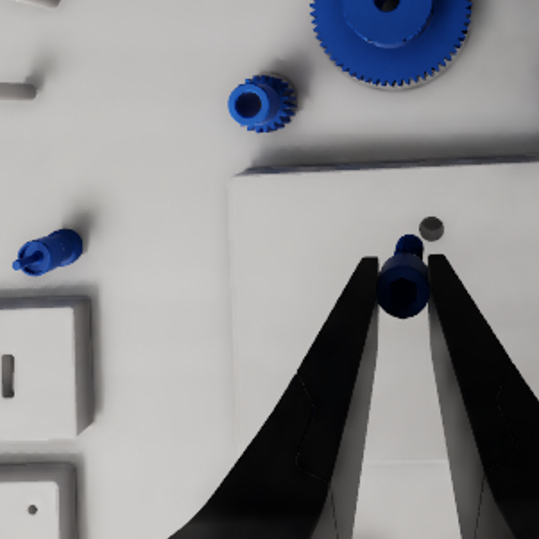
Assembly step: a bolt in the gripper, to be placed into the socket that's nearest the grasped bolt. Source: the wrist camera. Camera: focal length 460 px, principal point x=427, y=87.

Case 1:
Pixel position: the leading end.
x=409, y=247
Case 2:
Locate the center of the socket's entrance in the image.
x=431, y=228
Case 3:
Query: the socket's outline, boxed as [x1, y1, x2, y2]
[419, 216, 443, 241]
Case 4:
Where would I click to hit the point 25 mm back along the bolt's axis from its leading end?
x=403, y=286
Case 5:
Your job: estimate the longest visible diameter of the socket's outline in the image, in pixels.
25 px
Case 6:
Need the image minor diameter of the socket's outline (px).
24 px
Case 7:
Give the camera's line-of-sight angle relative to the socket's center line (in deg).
15 degrees
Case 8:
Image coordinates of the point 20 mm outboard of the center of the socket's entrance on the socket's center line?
x=430, y=246
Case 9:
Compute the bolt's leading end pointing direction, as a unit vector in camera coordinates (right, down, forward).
[0.02, -0.03, 1.00]
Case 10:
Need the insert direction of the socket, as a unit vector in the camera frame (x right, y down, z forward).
[0.03, 0.03, 1.00]
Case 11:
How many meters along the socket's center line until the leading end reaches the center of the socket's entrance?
0.0331 m
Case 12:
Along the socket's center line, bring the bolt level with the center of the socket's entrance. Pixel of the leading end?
x=416, y=218
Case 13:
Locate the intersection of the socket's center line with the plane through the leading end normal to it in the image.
x=429, y=260
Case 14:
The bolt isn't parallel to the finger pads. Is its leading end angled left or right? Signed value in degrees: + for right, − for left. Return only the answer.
5
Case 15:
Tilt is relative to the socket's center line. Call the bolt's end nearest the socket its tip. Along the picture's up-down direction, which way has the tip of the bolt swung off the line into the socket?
Upward
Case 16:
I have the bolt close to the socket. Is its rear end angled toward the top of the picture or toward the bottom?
Bottom
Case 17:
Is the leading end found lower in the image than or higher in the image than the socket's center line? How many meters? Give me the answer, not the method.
Higher, 0.0037 m
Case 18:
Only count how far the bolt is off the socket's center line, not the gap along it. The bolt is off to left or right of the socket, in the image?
Left
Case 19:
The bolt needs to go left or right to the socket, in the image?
Right
